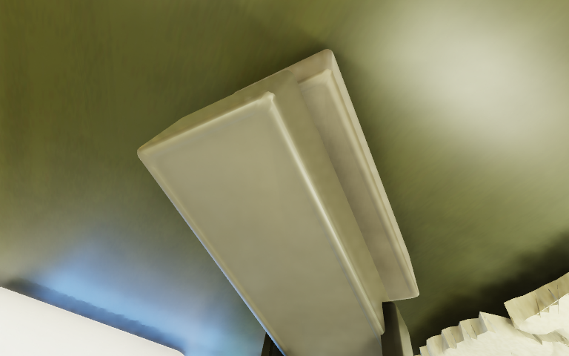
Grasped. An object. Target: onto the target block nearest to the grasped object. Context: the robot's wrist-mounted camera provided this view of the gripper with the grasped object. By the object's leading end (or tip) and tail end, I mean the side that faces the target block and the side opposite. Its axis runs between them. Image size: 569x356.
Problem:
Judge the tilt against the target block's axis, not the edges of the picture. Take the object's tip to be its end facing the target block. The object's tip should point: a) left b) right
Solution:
a
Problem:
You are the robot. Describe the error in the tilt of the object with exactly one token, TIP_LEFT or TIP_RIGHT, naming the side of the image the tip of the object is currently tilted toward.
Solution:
TIP_RIGHT
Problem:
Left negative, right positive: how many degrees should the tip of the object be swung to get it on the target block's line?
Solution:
-3.3°
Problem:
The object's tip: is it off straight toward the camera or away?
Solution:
Away, by 5.6°.
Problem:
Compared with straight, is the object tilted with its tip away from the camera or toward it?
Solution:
It's tilted with its tip away from the camera.
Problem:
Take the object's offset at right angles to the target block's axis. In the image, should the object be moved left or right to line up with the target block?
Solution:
Right
